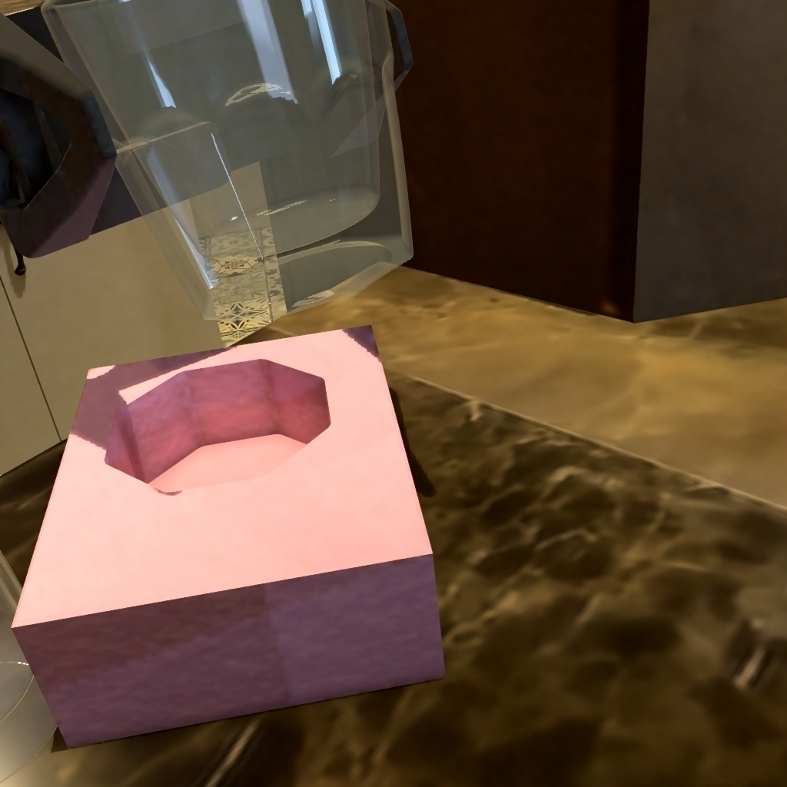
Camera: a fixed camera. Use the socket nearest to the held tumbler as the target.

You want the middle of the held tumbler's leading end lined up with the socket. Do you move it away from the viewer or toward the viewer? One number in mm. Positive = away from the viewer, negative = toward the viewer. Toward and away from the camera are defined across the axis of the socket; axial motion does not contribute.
20

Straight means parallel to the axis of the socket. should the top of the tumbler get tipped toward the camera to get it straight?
yes

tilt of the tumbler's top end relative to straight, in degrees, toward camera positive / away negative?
-9°

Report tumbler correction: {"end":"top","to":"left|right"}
{"end":"top","to":"right"}

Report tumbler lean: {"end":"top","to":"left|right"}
{"end":"top","to":"left"}
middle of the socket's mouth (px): [219, 418]
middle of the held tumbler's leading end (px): [307, 278]
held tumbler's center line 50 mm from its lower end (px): [247, 94]
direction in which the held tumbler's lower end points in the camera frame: [0.26, 0.87, 0.41]
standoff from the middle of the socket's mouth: 51 mm
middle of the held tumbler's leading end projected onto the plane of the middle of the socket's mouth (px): [332, 429]
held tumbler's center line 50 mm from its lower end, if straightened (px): [276, 93]
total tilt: 12 deg
